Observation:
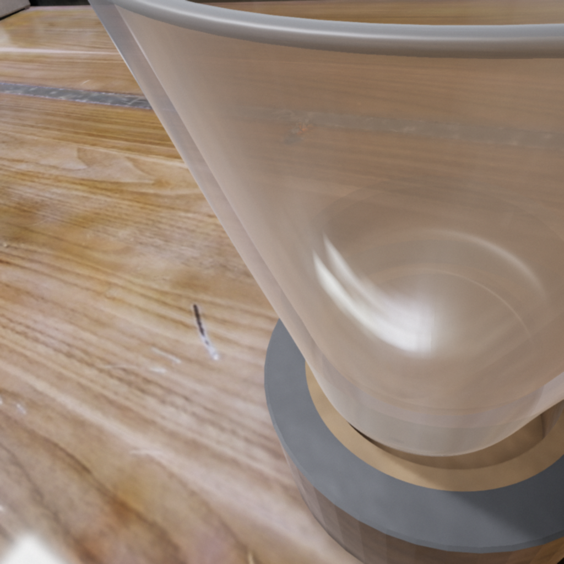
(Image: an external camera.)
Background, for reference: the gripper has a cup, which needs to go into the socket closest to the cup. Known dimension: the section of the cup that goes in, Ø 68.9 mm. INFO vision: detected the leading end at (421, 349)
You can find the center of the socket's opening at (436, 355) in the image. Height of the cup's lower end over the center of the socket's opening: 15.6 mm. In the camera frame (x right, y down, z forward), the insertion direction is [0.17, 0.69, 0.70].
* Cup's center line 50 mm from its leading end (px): (444, 217)
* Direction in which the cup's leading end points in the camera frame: [0.14, 0.62, 0.77]
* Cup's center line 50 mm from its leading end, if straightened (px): (431, 200)
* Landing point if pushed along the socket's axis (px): (419, 380)

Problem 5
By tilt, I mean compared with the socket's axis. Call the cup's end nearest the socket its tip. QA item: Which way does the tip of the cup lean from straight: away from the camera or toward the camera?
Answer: The tip leans 5° away from the camera.

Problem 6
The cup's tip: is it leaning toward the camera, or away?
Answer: away

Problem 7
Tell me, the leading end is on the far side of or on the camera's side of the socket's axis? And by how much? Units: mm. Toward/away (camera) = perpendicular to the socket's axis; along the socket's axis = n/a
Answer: Camera's side, 9.8 mm

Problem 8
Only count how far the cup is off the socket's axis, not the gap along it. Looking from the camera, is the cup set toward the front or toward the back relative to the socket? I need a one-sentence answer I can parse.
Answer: It is set toward the front.

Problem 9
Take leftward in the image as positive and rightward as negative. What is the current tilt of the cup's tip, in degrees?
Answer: 3°

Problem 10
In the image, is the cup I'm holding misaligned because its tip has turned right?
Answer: No
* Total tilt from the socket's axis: 6 deg
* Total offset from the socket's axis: 10.7 mm
